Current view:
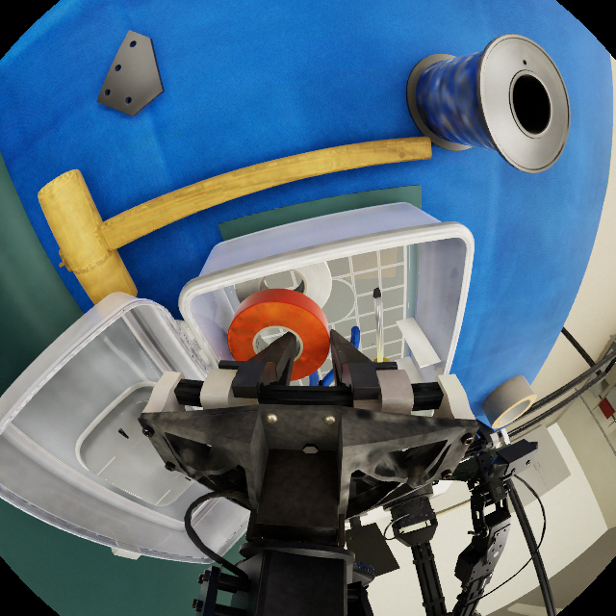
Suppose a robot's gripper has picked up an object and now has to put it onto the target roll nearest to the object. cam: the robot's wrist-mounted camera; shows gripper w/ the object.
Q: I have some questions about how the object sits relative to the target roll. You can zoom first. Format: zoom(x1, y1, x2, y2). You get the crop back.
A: zoom(180, 220, 400, 440)
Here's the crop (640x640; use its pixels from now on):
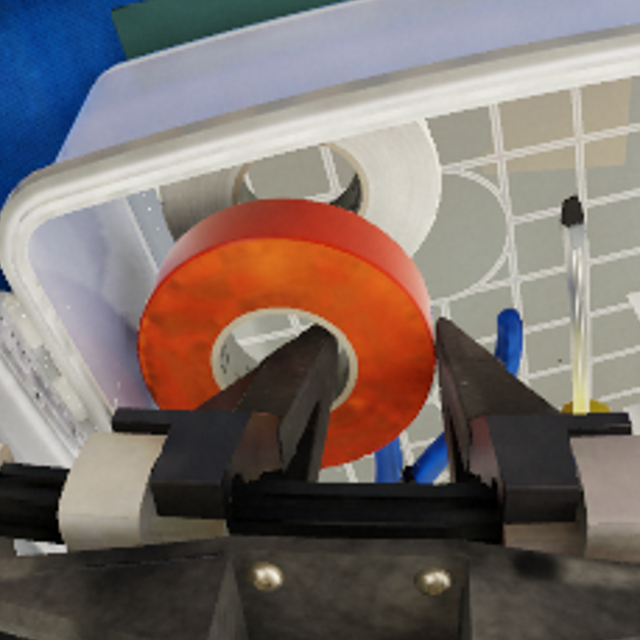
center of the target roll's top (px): (301, 197)
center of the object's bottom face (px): (290, 322)
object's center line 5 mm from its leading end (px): (288, 334)
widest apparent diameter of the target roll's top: 283 px
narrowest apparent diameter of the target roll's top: 237 px
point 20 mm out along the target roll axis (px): (304, 243)
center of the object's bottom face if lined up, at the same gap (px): (303, 237)
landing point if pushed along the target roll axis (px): (288, 280)
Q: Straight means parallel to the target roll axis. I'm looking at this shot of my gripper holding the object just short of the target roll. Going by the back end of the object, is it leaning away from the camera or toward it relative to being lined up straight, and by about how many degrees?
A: Toward the camera, 5.3°
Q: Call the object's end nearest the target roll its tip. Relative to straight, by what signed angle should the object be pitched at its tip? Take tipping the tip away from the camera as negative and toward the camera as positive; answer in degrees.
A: +5.3°
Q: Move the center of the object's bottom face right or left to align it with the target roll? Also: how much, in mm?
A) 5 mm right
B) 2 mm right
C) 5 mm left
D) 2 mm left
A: A
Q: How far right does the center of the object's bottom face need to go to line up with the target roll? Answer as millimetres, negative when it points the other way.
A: 5
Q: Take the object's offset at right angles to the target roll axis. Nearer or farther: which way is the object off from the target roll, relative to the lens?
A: Farther
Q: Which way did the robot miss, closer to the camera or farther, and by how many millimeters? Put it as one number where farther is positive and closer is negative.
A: +27 mm
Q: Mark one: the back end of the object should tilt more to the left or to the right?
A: right
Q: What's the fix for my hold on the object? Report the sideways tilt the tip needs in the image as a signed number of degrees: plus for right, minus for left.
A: -6.2°
